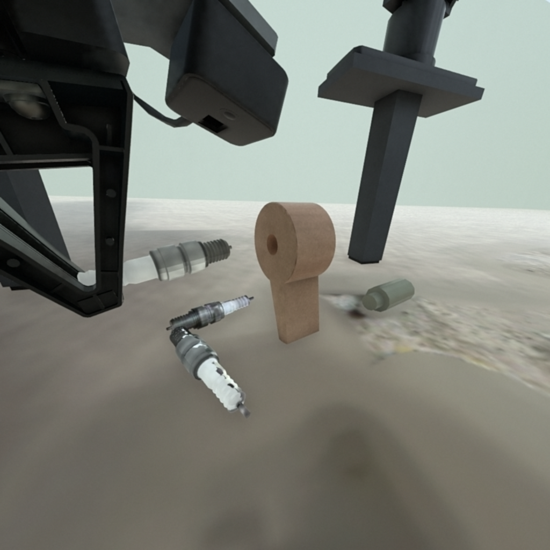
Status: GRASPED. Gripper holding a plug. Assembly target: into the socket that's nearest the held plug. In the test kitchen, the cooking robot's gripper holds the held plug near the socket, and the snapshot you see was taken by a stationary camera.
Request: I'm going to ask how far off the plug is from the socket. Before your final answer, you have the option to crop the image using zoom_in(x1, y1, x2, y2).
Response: zoom_in(160, 170, 320, 330)
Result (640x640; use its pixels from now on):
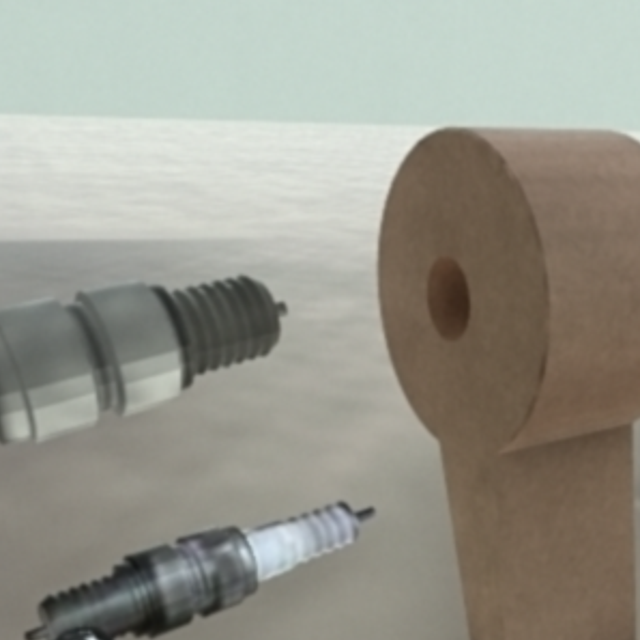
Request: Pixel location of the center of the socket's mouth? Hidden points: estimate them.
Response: (447, 299)
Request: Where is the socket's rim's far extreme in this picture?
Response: (427, 301)
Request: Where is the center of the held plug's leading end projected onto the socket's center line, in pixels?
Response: (289, 316)
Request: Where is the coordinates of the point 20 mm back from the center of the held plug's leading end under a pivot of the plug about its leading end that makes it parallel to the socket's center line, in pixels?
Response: (159, 320)
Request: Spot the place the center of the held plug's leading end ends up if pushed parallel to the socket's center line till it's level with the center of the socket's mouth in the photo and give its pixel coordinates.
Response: (444, 291)
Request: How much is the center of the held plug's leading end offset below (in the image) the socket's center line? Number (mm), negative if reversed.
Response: -1
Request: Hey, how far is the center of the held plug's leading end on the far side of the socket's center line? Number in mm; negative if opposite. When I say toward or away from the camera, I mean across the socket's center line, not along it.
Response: 1
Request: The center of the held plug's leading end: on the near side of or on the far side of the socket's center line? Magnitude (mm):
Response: 1 mm to the far side
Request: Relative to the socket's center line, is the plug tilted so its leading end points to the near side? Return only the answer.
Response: no
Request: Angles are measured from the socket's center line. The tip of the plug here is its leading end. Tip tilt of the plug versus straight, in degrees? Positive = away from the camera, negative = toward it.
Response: +6°
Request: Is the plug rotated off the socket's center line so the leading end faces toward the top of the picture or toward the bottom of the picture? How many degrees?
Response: 8 degrees up
